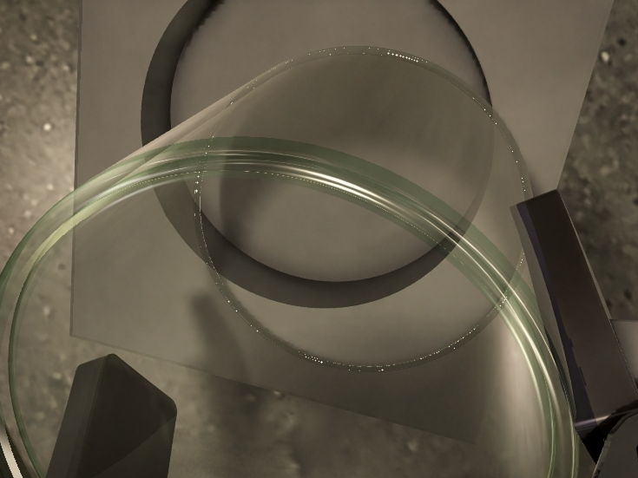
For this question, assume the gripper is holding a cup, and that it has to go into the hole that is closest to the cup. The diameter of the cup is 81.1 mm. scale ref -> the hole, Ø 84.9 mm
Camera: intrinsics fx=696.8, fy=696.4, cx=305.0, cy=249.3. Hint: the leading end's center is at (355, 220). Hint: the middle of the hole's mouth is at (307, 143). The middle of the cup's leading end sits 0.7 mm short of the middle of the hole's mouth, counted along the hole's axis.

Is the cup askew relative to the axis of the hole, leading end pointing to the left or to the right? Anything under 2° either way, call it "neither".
neither

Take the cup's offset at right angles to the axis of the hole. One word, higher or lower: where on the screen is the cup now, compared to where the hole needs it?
lower

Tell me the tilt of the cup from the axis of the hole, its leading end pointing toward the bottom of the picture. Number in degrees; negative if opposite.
-1

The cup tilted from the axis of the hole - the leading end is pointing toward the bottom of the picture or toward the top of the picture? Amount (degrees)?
1° up

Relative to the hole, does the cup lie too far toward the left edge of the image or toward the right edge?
It lies too far toward the right edge.

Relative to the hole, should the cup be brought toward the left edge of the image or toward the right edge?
It should be brought toward the left edge.
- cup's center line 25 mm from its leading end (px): (338, 258)
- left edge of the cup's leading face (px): (195, 210)
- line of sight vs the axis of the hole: 17°
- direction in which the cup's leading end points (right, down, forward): [0.21, -0.35, 0.91]
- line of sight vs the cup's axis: 20°
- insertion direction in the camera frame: [0.23, -0.34, 0.91]
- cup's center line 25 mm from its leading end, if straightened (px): (336, 256)
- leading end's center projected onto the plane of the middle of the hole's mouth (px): (356, 219)
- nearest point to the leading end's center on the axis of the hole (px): (306, 144)
